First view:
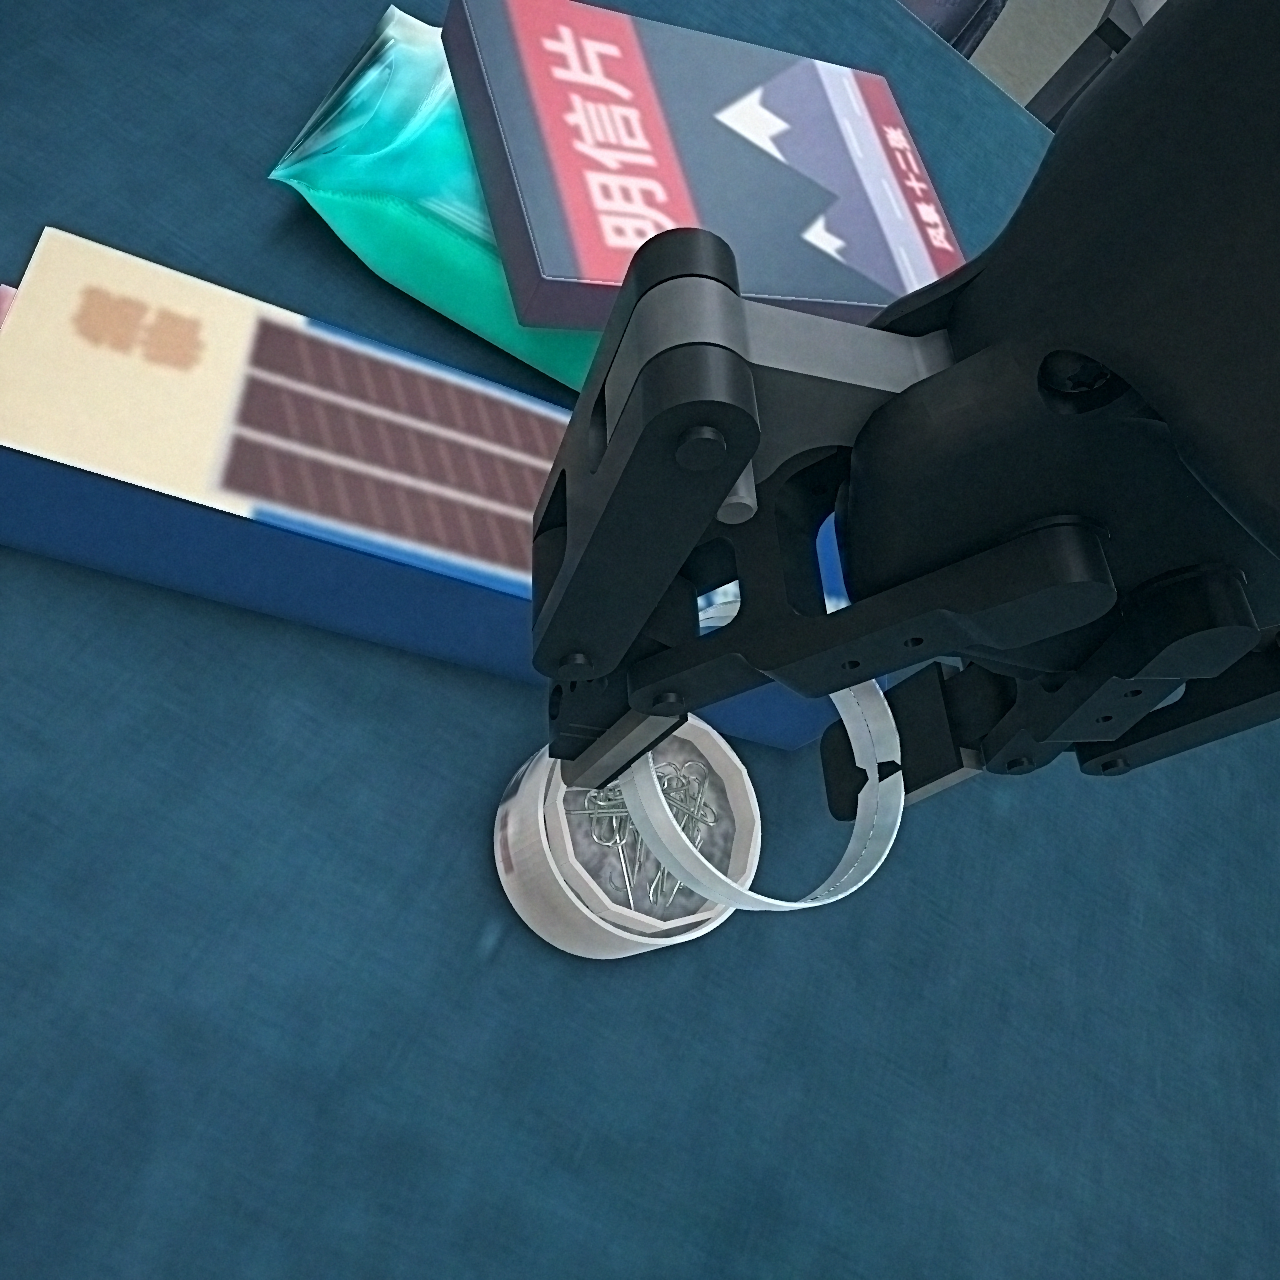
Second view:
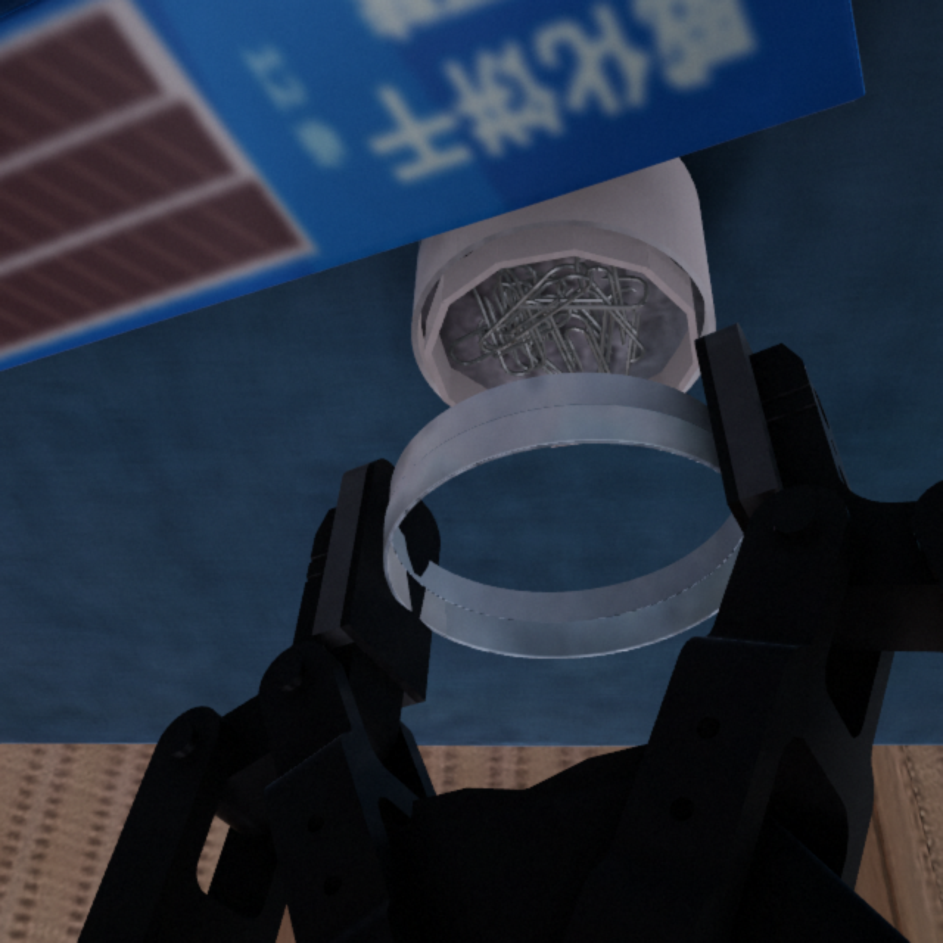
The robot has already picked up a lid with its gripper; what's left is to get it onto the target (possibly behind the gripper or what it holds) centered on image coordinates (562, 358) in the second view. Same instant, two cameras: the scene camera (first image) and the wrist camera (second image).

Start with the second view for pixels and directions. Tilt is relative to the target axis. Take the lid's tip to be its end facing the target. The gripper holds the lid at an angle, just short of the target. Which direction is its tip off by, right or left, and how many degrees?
Left, 4 degrees
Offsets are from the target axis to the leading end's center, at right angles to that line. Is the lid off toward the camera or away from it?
toward
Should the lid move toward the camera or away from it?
away
